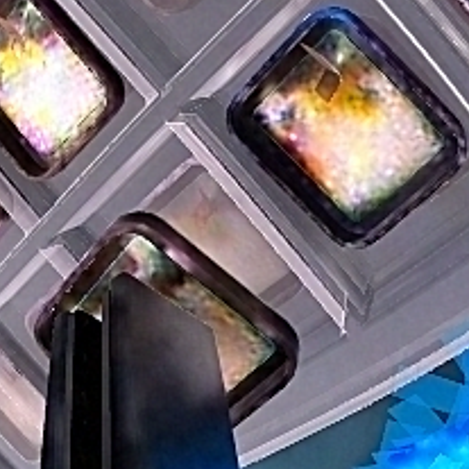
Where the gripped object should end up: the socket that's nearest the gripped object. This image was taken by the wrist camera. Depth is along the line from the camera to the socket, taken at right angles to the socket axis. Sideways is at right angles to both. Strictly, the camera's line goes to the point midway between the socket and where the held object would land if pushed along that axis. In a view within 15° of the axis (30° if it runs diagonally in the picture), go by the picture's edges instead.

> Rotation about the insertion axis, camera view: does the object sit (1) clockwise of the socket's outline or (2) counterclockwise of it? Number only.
2

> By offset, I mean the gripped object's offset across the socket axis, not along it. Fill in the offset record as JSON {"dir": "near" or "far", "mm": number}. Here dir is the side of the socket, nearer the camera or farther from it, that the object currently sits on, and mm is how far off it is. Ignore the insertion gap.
{"dir": "near", "mm": 8.1}

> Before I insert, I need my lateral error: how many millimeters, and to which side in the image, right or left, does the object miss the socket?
3.4 mm, right

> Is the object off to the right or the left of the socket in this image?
The right

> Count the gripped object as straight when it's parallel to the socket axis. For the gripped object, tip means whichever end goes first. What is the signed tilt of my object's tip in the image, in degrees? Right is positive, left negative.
-8°

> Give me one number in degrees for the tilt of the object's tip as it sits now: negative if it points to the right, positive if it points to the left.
+8°

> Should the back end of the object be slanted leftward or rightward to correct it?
It should be slanted leftward.
